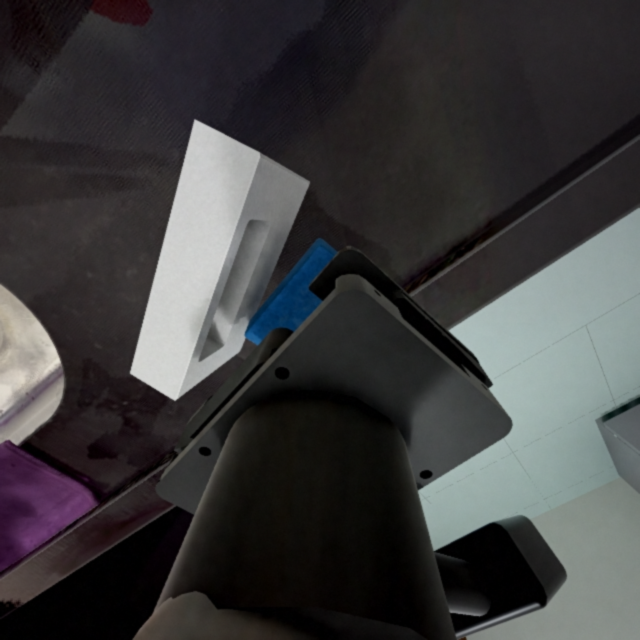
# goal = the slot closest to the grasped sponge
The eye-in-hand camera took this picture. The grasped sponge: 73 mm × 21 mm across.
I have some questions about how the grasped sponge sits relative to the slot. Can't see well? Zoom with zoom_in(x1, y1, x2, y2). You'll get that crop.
zoom_in(110, 70, 400, 360)
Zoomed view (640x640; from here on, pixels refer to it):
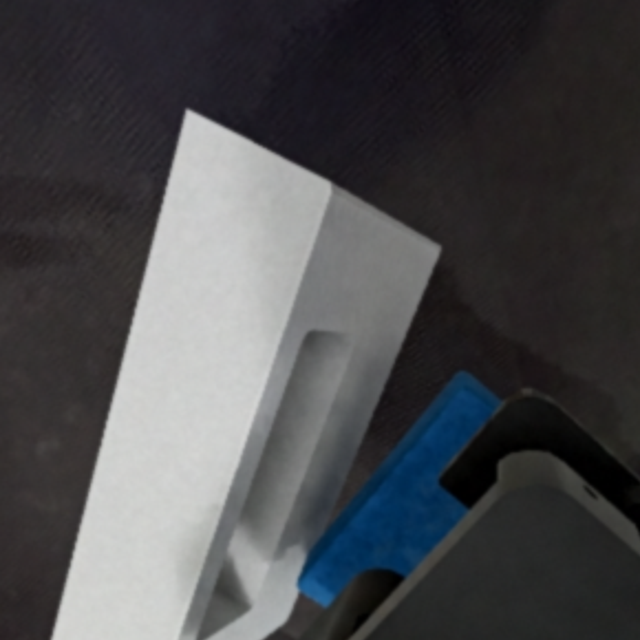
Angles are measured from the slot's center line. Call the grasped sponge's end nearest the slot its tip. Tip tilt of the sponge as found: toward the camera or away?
As found, the tip is tilted 24° toward the camera.
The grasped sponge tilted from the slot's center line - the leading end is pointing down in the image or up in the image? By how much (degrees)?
Up, 7°
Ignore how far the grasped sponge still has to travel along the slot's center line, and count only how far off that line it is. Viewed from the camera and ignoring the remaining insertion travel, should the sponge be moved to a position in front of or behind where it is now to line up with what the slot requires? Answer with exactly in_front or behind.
in_front
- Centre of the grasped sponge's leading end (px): (374, 479)
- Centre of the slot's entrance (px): (274, 493)
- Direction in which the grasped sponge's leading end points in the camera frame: [-0.76, -0.56, -0.32]
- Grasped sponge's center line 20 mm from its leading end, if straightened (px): (439, 514)
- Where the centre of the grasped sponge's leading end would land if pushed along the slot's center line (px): (337, 458)
